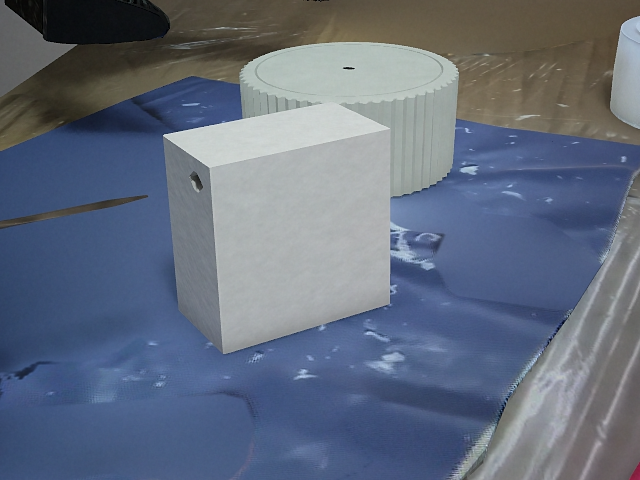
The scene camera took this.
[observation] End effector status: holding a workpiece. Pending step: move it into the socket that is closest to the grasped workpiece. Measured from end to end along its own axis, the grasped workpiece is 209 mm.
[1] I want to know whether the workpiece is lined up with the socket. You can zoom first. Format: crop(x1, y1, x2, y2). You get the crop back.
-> crop(40, 90, 250, 300)
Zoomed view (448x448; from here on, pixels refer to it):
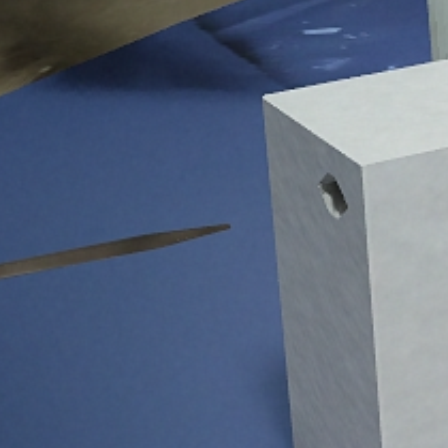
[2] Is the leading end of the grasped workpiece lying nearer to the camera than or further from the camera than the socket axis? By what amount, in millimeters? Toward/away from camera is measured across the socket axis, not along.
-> 7.2 mm nearer
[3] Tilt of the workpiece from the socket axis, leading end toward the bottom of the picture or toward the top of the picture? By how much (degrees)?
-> 1° down
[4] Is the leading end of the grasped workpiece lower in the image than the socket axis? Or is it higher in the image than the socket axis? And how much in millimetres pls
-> 0.9 mm lower
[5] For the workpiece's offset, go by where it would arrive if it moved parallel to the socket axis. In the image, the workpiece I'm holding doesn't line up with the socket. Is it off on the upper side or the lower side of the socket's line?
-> lower
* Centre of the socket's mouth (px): (333, 196)
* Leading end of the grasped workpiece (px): (229, 226)
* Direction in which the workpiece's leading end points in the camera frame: [0.84, -0.20, 0.50]
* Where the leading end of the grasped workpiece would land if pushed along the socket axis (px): (354, 198)
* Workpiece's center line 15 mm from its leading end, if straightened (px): (112, 252)
